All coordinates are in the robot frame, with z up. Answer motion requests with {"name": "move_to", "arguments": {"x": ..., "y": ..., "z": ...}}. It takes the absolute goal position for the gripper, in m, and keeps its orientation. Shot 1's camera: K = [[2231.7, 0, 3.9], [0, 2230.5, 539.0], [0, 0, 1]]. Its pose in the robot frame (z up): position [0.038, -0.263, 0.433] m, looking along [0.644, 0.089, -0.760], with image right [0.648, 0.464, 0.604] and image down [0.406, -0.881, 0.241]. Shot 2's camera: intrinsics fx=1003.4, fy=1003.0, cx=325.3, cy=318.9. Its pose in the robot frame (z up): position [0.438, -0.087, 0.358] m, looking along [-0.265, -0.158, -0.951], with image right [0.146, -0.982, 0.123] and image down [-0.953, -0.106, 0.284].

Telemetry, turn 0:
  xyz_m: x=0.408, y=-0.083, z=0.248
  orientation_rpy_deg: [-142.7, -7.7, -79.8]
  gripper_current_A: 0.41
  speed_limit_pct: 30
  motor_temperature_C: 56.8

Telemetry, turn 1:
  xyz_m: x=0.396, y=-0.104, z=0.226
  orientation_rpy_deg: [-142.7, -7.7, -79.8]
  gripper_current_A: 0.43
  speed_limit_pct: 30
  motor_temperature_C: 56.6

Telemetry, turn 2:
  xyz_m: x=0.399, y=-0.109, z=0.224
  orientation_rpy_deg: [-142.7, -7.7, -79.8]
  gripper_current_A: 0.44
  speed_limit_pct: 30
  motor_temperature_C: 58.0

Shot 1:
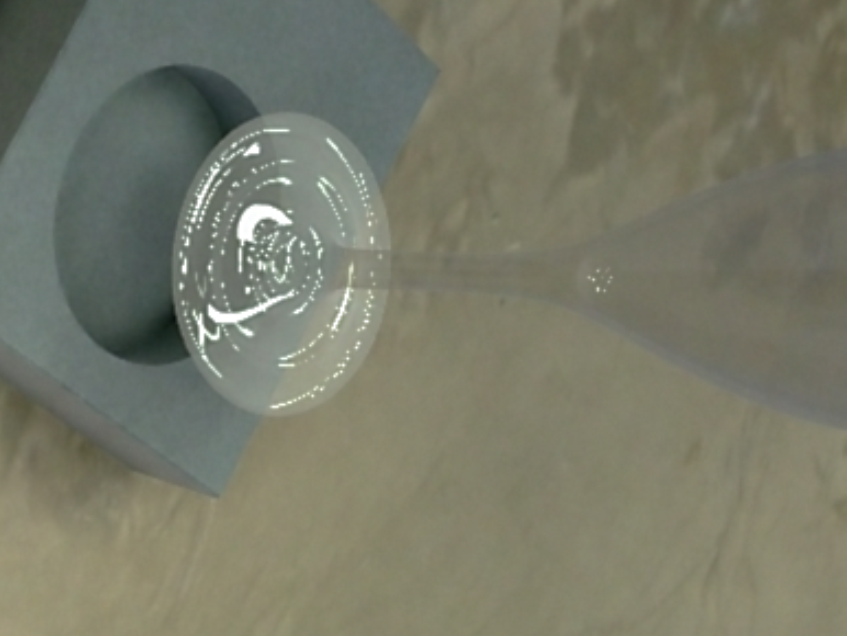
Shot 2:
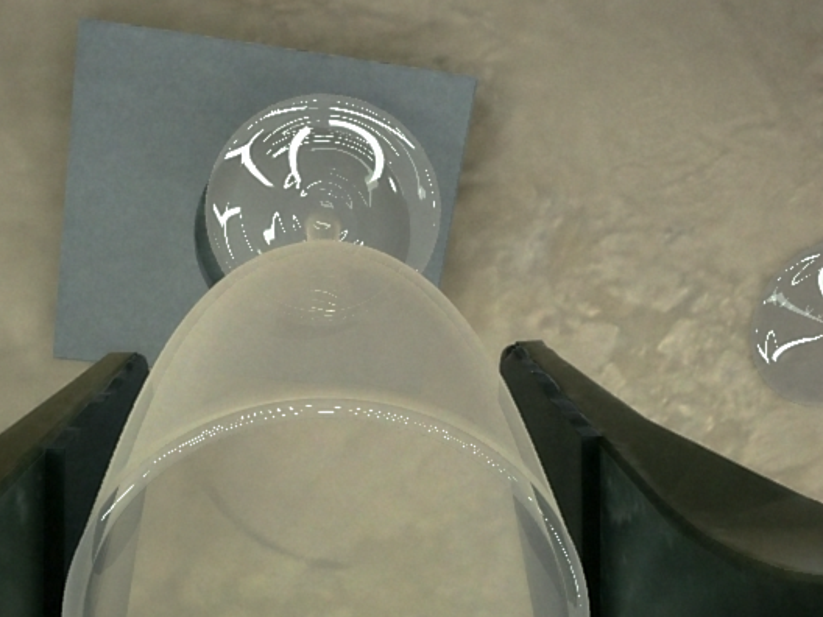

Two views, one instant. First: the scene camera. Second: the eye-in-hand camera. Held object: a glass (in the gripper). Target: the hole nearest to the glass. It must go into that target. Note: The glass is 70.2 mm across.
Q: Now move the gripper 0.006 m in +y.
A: {"name": "move_to", "arguments": {"x": 0.399, "y": -0.103, "z": 0.224}}
